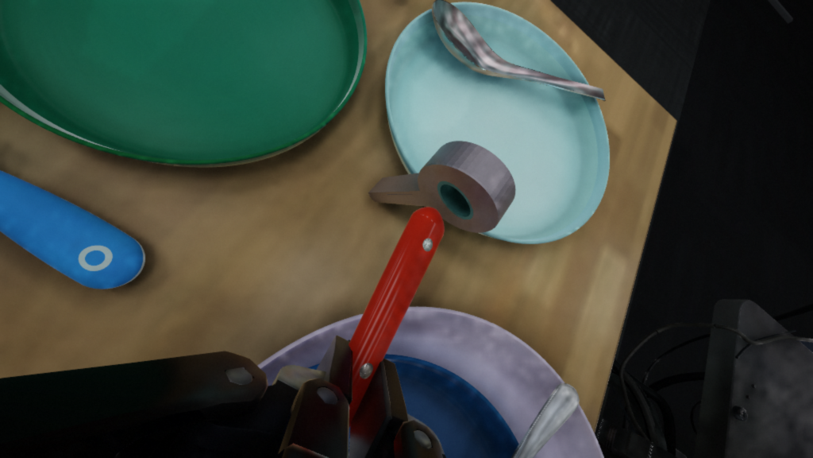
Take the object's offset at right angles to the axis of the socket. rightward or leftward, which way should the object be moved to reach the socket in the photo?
rightward

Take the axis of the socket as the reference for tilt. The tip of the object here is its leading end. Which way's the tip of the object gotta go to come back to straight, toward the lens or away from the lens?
Away

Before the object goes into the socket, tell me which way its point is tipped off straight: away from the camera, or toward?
Toward

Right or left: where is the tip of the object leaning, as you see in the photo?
left

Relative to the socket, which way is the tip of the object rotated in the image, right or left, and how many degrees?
Left, 11 degrees

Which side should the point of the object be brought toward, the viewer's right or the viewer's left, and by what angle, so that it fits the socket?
The viewer's right, 11°

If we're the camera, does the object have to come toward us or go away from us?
toward us

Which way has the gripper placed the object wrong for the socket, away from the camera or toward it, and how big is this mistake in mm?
Away from the camera, 2.0 mm.

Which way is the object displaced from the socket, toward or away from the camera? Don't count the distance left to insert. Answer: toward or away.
away
